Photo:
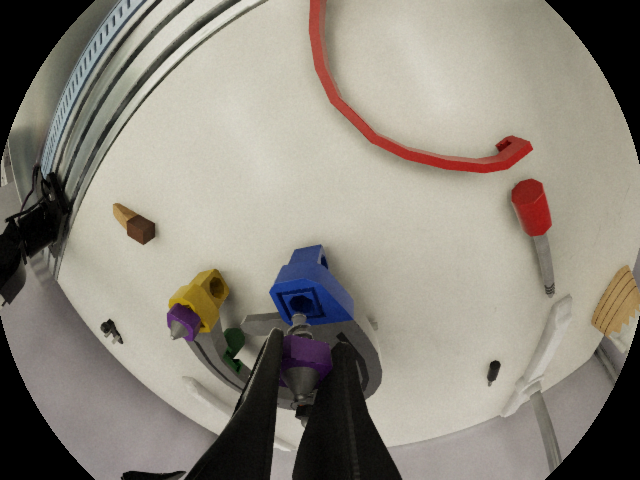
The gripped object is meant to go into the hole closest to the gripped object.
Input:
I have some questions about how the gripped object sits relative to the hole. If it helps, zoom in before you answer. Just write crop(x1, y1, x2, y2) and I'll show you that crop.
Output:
crop(240, 280, 340, 380)
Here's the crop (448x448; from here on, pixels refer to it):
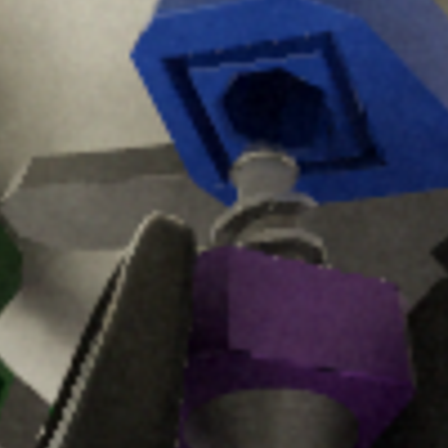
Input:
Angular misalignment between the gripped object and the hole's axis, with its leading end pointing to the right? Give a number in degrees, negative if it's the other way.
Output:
-11
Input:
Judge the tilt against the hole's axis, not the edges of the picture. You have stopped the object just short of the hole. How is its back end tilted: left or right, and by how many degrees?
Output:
Right, 11°
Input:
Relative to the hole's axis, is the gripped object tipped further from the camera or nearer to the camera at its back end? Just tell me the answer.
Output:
Nearer
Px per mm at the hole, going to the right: 9.0
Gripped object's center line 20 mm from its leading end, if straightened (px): [224, 304]
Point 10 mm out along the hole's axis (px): [259, 179]
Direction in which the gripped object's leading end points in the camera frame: [-0.09, -0.42, 0.90]
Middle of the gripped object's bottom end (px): [263, 157]
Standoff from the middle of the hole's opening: 6.8 mm
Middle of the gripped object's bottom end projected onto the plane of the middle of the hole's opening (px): [275, 114]
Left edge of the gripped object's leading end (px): [234, 153]
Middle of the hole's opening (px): [275, 115]
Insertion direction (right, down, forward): [0.11, -0.44, 0.89]
